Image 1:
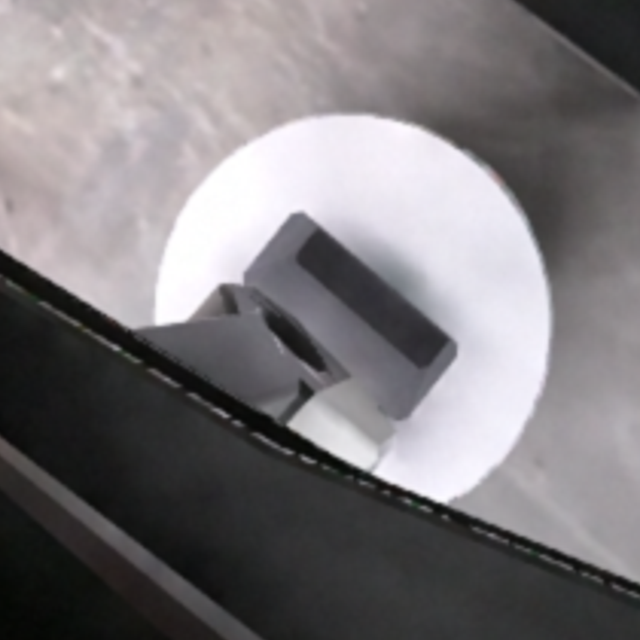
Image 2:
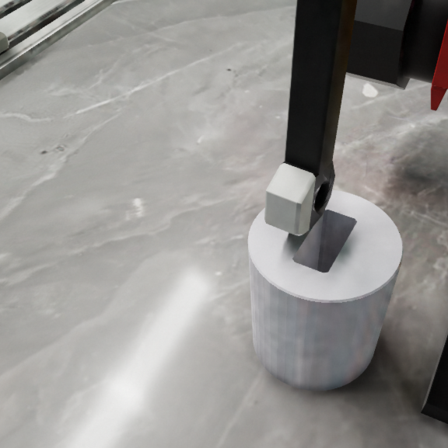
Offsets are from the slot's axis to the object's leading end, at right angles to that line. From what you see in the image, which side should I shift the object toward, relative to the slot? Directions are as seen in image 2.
The right
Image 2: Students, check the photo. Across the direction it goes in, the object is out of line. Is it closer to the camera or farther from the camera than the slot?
Farther
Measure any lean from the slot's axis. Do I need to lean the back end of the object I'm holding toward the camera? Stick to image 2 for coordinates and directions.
Yes.
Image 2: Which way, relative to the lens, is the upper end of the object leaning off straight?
Away from the lens
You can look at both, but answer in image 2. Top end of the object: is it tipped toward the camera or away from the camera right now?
away
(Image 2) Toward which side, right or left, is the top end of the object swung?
right
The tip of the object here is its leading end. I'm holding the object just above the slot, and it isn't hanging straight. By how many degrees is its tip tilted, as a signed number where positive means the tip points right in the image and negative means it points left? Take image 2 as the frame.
-2°
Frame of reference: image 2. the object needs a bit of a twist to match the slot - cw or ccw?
ccw
